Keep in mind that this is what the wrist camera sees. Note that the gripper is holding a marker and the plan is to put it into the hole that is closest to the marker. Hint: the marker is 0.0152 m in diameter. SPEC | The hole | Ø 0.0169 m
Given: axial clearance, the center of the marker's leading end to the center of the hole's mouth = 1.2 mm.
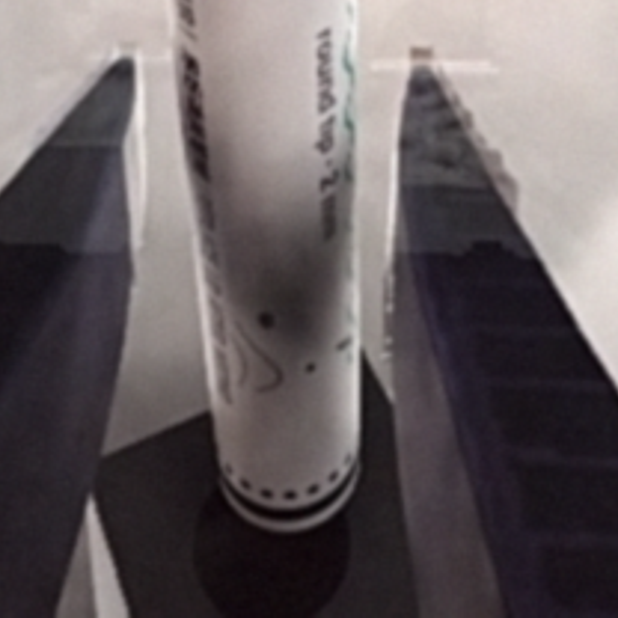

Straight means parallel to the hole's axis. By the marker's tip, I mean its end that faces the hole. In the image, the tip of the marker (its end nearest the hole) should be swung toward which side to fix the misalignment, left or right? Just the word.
left
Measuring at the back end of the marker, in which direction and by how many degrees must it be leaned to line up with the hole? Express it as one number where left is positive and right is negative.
-3°
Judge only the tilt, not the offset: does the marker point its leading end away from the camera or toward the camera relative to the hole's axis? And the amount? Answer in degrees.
away, 1°
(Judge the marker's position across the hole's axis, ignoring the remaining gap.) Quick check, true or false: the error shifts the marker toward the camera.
False
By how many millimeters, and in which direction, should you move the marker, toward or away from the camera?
5.7 mm toward the camera
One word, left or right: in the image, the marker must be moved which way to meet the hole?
left
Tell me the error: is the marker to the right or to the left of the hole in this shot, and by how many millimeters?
To the right, 1.7 millimeters
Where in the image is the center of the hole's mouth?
(272, 541)
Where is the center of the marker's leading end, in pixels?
(290, 481)
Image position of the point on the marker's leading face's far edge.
(292, 425)
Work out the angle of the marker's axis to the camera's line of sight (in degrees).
28°
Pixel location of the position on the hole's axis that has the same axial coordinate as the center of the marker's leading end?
(272, 535)
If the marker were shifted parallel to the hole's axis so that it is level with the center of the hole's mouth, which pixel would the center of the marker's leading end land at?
(290, 487)
